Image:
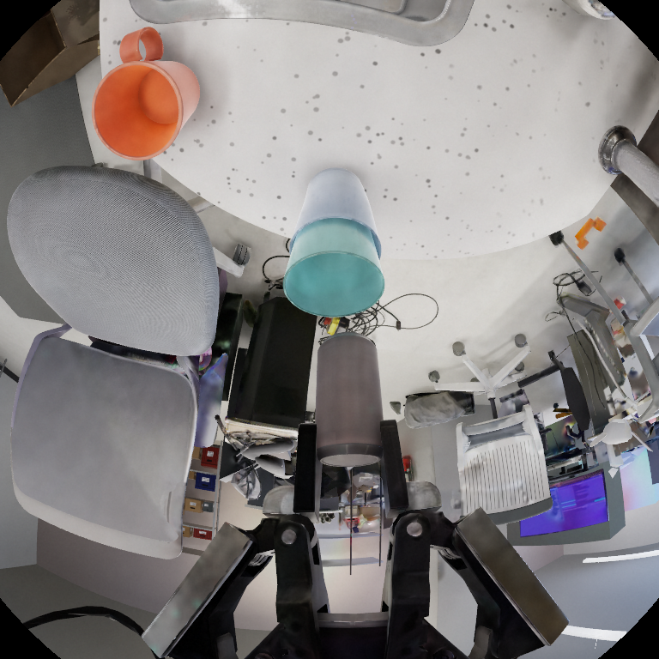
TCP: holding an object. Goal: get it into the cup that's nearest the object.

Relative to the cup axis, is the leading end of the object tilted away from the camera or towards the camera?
Away
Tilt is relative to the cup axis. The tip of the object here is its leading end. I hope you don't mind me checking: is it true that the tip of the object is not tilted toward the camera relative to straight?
Yes
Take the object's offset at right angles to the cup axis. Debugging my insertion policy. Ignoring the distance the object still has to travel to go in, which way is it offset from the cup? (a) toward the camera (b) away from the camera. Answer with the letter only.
b
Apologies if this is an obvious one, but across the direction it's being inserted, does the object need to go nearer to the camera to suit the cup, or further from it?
nearer
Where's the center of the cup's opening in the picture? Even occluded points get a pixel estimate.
[333, 288]
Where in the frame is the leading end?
[347, 347]
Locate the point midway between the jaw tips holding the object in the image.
[349, 429]
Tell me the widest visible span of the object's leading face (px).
53 px
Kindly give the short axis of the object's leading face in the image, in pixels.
30 px
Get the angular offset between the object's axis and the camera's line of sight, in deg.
55°
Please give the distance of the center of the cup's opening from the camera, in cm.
13.8 cm
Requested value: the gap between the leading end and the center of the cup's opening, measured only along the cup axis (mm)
22.2 mm
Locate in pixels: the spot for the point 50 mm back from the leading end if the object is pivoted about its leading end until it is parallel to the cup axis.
[348, 454]
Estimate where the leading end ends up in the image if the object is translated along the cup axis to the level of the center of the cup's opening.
[346, 309]
